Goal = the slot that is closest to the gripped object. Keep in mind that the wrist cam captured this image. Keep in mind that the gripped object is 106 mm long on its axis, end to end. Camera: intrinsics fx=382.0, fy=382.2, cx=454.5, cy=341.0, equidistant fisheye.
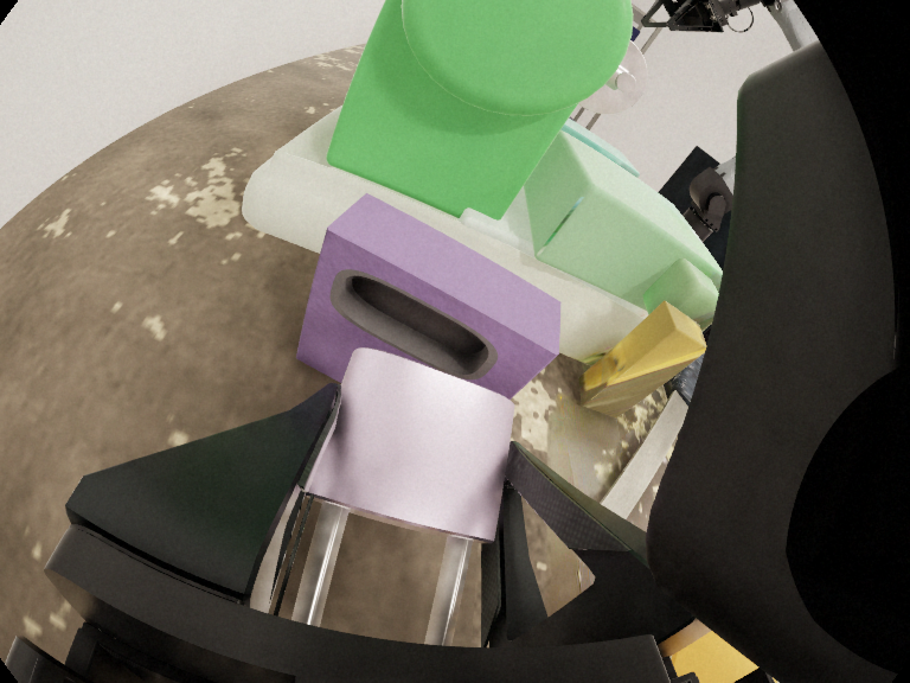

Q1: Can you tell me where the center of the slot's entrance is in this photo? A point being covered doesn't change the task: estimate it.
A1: (411, 327)
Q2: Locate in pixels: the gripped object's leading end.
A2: (434, 381)
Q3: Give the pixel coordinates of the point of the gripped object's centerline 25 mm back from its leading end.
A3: (416, 457)
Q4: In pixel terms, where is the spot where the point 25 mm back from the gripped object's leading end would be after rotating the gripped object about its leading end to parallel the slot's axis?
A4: (410, 447)
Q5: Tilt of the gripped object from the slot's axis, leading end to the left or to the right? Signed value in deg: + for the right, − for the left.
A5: -7
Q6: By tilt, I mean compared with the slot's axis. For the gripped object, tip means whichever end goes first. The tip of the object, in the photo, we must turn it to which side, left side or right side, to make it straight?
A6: right
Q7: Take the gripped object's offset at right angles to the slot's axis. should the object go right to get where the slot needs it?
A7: no
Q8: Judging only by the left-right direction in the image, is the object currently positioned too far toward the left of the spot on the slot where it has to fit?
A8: No
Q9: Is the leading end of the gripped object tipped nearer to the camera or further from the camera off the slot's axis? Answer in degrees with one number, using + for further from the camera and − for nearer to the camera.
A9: -13
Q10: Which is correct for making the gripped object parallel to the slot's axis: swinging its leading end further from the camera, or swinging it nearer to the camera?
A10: Further
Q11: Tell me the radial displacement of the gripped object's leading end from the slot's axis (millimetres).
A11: 13.9 mm
